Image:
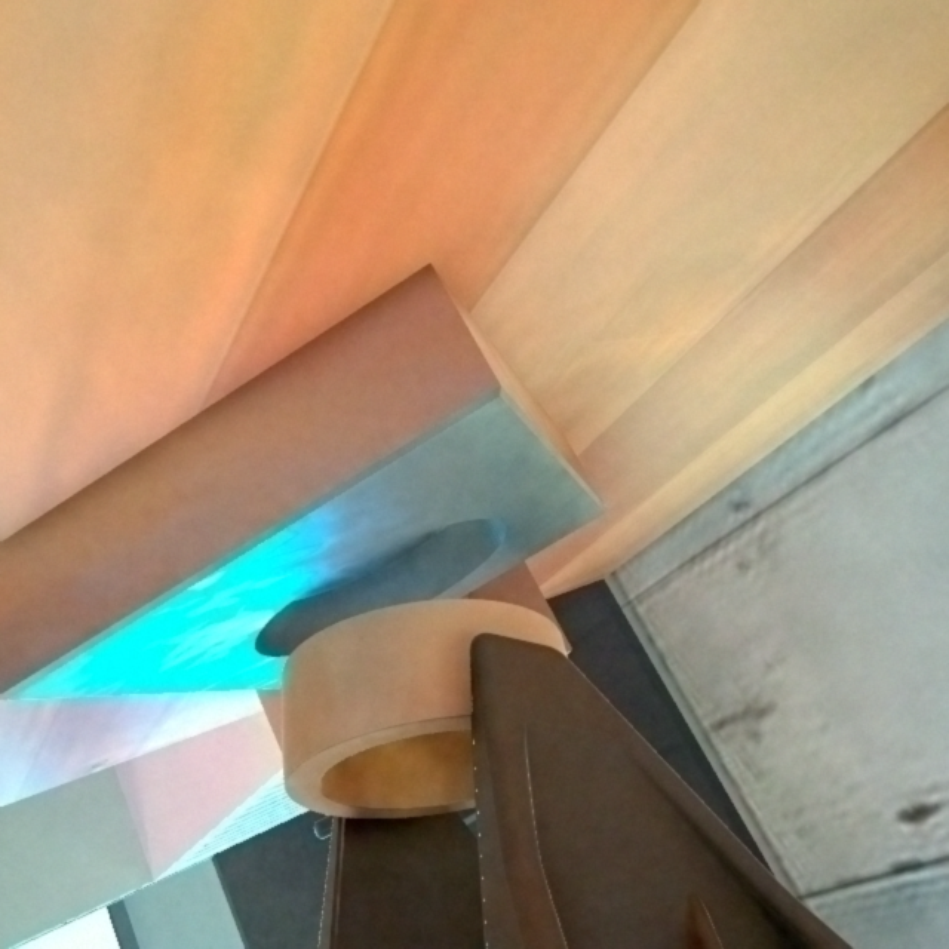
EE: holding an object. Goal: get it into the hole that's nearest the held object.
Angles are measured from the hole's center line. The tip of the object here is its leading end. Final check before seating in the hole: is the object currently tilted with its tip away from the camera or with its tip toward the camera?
It is tilted with its tip 16° away from the camera.
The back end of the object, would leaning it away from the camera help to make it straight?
Yes
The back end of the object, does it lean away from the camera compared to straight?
No
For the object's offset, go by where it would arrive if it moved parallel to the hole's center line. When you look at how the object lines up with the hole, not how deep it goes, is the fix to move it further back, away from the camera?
Yes
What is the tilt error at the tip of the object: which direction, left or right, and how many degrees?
Right, 17°
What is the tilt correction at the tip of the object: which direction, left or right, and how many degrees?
Left, 17°
